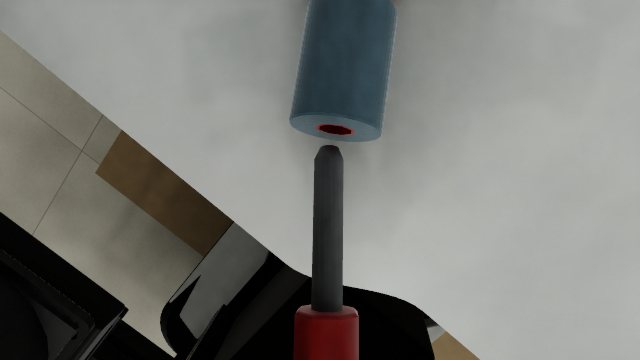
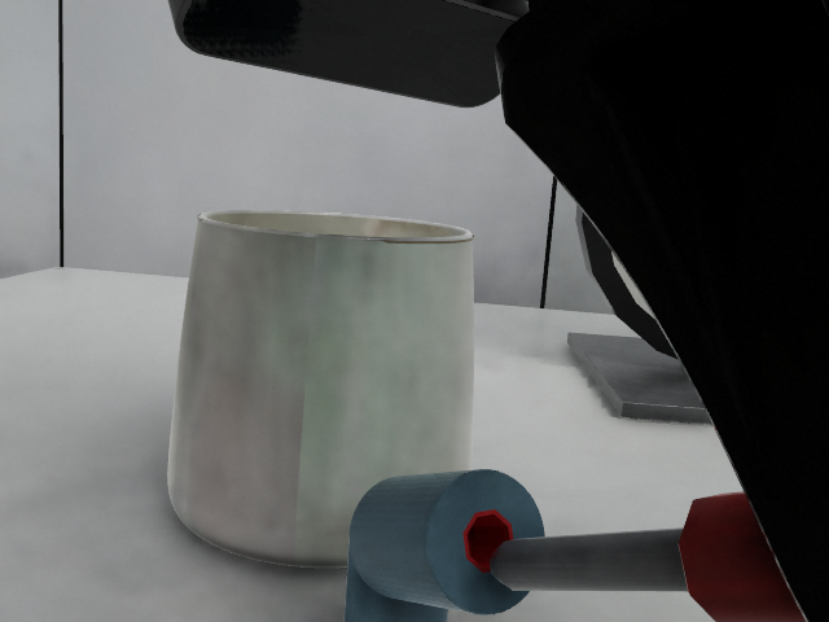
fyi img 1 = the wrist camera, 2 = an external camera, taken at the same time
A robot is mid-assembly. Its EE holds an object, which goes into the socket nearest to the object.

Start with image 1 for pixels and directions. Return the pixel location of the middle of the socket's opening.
(334,129)
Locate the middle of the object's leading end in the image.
(329,147)
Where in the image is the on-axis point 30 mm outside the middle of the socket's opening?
(318,241)
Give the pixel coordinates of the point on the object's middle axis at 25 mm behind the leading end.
(328,237)
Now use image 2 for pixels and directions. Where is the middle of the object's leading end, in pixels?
(500,564)
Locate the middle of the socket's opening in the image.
(489,540)
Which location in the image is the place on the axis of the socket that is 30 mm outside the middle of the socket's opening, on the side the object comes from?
(601,546)
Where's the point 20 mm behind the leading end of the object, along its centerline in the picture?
(585,562)
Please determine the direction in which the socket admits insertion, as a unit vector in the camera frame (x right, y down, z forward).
[-0.48, 0.21, 0.86]
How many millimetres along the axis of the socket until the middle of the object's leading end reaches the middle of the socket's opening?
4.1 mm
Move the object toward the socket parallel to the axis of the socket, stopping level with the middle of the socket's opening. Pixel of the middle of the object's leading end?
(487,563)
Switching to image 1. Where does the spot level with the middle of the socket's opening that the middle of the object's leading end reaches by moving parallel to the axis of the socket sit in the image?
(331,132)
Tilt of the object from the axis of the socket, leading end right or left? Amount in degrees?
7 deg left
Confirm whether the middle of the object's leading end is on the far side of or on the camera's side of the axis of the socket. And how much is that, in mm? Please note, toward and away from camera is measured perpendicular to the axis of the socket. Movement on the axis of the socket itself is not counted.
3.8 mm to the far side
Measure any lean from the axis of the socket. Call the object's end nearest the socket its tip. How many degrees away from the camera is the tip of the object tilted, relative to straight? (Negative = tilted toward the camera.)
3°
